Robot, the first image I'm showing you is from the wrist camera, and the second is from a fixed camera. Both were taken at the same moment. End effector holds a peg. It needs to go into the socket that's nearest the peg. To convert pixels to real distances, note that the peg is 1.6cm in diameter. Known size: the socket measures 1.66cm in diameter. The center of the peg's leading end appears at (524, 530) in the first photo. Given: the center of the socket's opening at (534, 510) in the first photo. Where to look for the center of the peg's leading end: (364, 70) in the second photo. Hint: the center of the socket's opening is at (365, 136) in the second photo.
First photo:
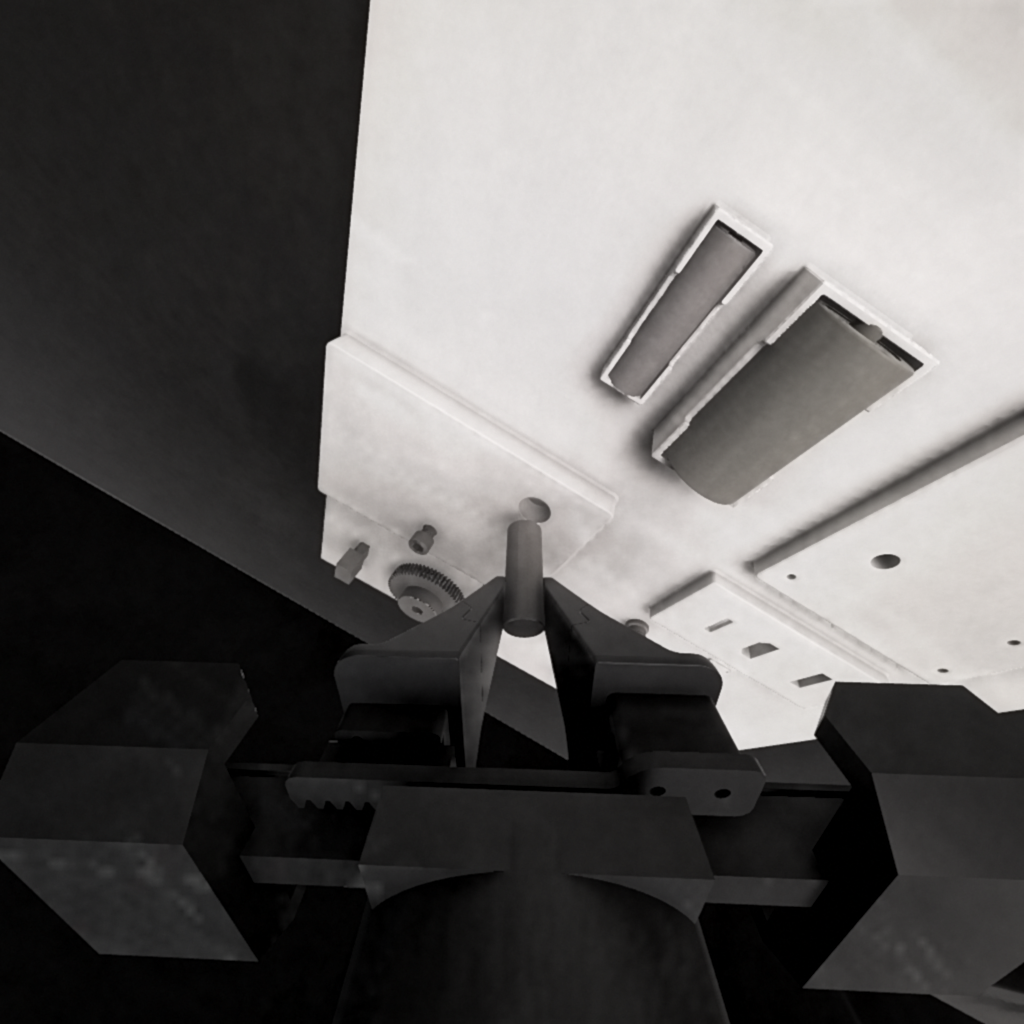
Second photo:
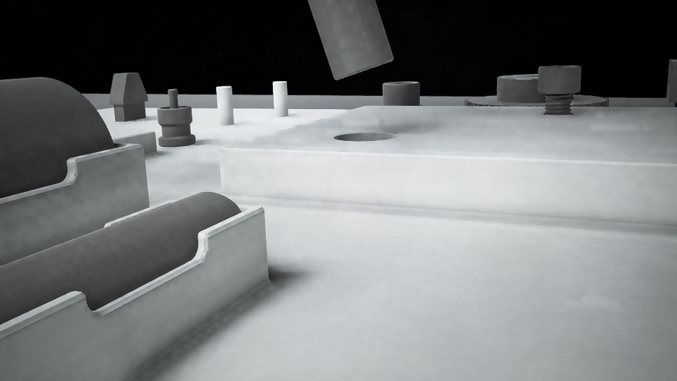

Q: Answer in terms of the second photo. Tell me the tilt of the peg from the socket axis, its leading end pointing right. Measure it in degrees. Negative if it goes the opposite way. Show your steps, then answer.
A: Leading end at (364, 70)
10 mm back along its center line: (352, 32)
If it were straight, that would be at (363, 30)
The difference has a component of 11.5 px left
At about 3.95 px/mm, that's 11.5 / 3.95 = 2.9 mm
Its back end leans asin(2.9 / 10) = 17° that way, so its leading end points right
Answer: 17
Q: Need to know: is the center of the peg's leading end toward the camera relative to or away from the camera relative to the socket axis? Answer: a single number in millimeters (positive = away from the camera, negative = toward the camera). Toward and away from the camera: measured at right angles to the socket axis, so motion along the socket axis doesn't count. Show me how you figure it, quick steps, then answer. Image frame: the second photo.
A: The second photo: leading end at (364, 70), socket at (365, 136)
The first photo: leading end at (524, 530), socket at (534, 510)
Let g be the gap along the axis, d the offset away from the second photo's camera, and s the offset to the right in the second photo
s ≈ 0.1 mm
In the second photo it looks 16.8 mm out along the axis: 0.99 g + 0.14 d = 16.8
In the first photo it looks 10.3 mm out along the axis: 0.7 g + 0.71 d + 0.13 s = 10.3
Solving: g = 17.3 mm, d = -2.6 mm
Answer: -2.6
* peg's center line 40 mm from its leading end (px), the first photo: (523, 607)
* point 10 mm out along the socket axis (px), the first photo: (528, 523)
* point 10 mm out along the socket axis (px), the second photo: (364, 98)
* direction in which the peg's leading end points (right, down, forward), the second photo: [0.32, 0.93, 0.16]
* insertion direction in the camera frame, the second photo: [0.03, 0.97, 0.22]
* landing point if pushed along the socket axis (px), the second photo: (366, 137)
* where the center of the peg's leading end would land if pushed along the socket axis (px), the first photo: (534, 507)
